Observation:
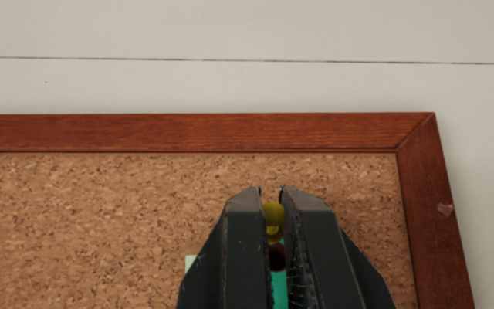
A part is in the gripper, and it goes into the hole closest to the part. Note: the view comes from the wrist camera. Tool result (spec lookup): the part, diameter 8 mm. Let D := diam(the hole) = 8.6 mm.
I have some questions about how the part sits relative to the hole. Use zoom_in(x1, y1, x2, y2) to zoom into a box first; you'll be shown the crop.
zoom_in(240, 190, 340, 290)
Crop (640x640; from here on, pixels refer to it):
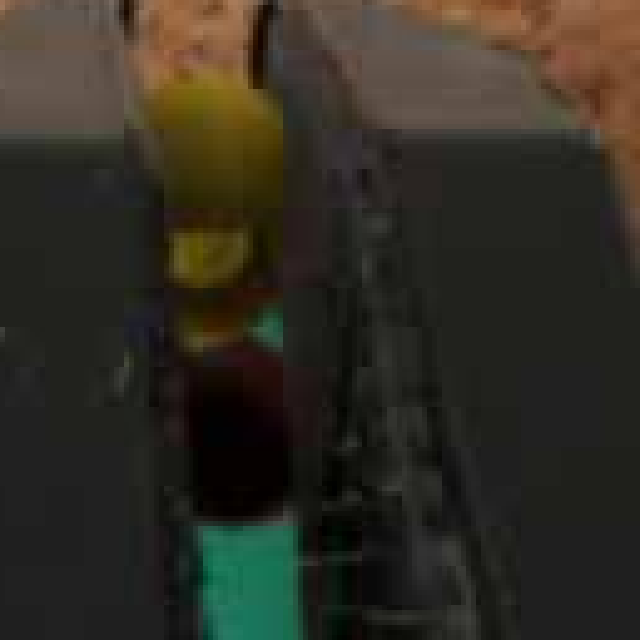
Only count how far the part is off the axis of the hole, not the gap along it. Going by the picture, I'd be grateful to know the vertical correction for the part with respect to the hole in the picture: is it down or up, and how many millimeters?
Down, 2.9 mm
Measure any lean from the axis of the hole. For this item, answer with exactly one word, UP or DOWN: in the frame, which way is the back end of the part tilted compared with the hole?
UP
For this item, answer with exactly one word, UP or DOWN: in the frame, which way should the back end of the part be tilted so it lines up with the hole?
DOWN
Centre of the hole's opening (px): (228, 430)
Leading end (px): (199, 353)
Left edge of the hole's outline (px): (142, 431)
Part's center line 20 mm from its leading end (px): (205, 183)
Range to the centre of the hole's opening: 12.6 cm
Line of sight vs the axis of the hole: 9°
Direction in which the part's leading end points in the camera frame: [0.04, 0.56, 0.83]
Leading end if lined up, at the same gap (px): (231, 413)
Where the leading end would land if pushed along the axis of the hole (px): (198, 372)
